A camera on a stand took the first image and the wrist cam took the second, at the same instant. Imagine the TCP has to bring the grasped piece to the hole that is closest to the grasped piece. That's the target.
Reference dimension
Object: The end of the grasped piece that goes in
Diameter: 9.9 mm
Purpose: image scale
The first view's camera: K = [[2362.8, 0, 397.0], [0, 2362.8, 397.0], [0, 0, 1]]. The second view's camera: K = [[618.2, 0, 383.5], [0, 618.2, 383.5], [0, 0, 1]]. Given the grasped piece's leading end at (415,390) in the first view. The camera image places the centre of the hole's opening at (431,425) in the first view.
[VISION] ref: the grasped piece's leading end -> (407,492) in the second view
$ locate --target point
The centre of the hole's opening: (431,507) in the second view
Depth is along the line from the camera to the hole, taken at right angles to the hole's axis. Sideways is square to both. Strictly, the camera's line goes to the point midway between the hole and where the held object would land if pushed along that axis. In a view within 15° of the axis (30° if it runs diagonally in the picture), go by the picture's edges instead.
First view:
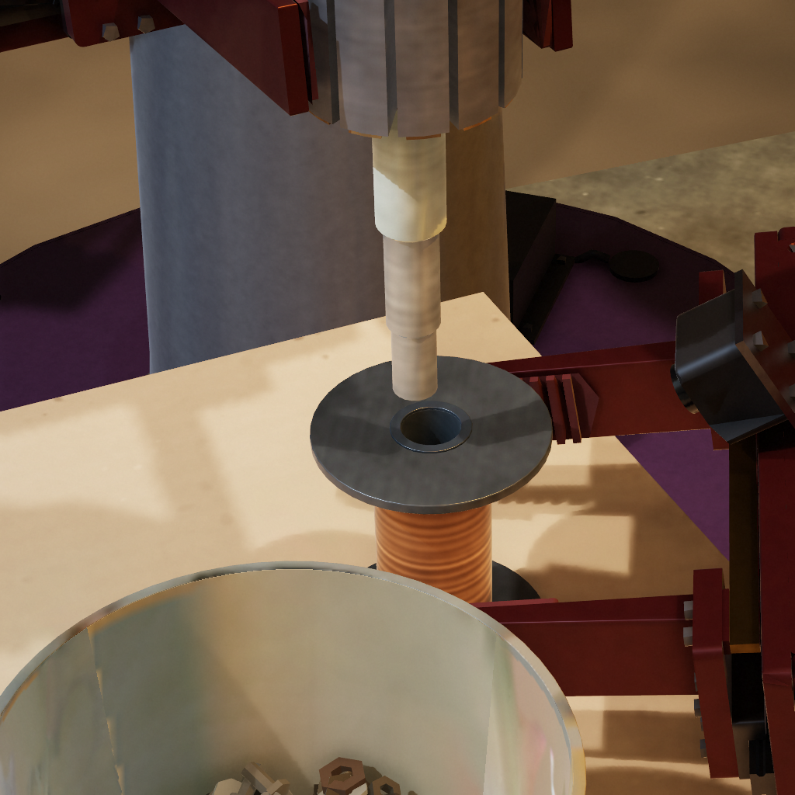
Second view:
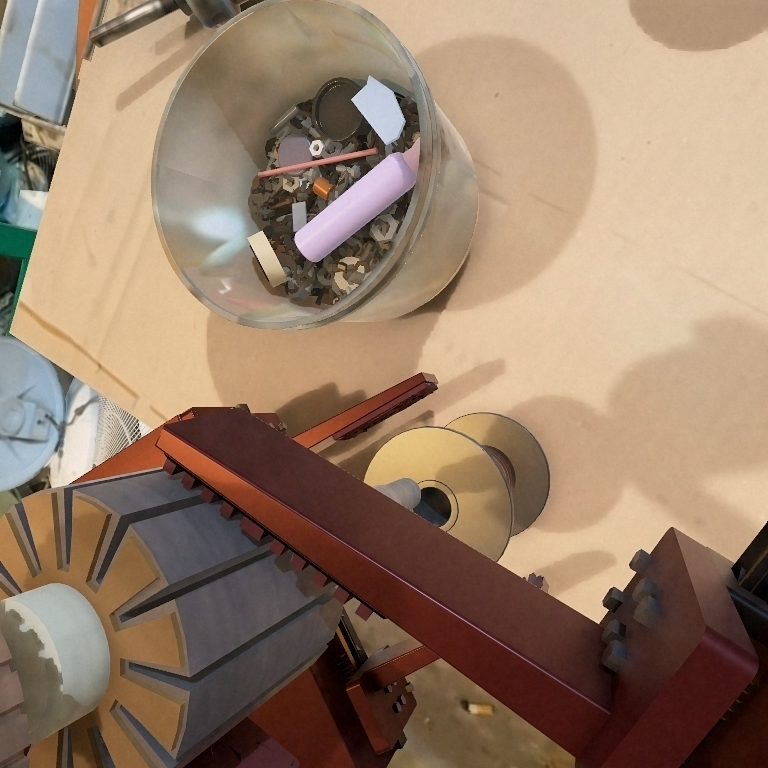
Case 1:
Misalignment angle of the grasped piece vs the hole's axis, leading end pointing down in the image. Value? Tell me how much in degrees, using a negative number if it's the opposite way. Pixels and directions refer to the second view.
1
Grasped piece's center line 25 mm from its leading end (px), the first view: (412,298)
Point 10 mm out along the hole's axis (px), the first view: (430,390)
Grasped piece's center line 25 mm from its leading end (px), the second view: (371,509)
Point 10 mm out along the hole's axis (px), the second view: (420,514)
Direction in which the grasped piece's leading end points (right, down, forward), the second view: [0.44, -0.03, 0.90]
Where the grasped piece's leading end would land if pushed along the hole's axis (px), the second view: (426,483)
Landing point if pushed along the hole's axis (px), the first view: (416,446)
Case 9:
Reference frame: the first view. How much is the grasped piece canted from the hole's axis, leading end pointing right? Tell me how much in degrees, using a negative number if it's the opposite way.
0
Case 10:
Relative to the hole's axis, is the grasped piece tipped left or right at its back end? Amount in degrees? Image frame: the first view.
0°
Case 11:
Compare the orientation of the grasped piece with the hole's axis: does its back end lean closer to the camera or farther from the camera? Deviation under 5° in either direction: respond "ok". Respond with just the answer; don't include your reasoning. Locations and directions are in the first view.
ok
